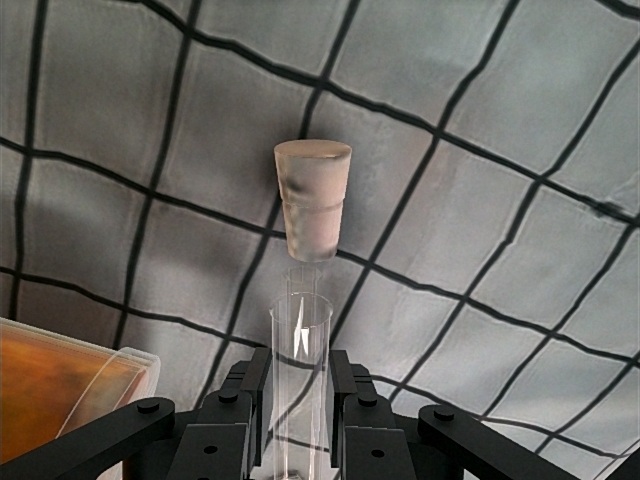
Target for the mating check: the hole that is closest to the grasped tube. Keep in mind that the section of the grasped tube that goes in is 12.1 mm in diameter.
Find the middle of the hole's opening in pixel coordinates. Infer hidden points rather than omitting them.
[312, 251]

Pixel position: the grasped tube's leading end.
[302, 274]

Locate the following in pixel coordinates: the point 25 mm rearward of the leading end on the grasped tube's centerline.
[300, 339]

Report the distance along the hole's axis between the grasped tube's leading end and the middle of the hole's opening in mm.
8.2 mm

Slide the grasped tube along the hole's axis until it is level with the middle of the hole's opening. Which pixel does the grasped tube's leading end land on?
[301, 251]

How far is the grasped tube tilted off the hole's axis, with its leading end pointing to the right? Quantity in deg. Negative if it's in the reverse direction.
1

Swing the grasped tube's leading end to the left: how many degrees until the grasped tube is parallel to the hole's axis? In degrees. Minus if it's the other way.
1

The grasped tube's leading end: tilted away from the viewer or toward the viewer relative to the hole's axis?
away

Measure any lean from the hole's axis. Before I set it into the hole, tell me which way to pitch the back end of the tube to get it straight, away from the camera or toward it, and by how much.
Away from the camera by 3°

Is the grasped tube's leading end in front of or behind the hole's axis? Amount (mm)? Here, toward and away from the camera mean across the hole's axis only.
0.2 mm behind
